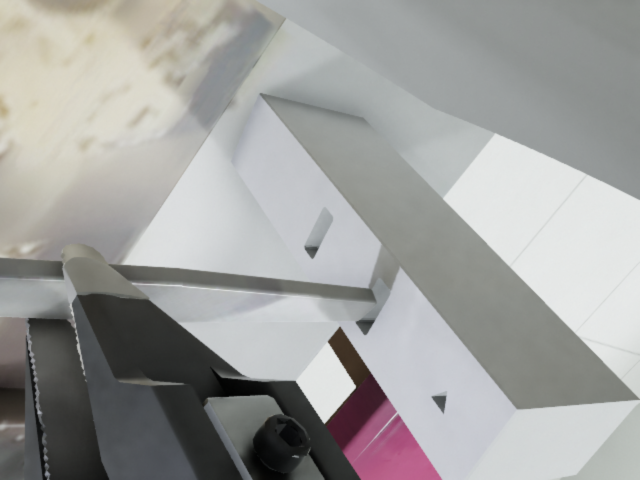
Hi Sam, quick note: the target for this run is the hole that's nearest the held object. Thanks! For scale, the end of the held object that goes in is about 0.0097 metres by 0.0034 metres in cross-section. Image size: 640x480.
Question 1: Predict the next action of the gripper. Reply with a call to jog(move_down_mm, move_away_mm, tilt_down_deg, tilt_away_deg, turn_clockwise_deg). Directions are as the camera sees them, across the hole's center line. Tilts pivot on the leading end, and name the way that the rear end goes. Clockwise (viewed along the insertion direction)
jog(0.3, 0.2, 0, 0, -16)
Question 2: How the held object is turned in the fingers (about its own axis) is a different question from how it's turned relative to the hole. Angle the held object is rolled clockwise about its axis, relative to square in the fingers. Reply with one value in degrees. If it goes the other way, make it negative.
14.3
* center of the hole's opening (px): (372, 306)
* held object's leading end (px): (366, 305)
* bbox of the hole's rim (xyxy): [354, 276, 391, 337]
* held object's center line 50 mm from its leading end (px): (98, 291)
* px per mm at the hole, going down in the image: 5.4
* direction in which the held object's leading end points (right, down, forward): [0.81, 0.09, 0.59]
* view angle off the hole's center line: 49.5°
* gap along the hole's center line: 1.6 mm
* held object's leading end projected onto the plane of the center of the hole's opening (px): (373, 305)
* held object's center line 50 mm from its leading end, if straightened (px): (98, 293)
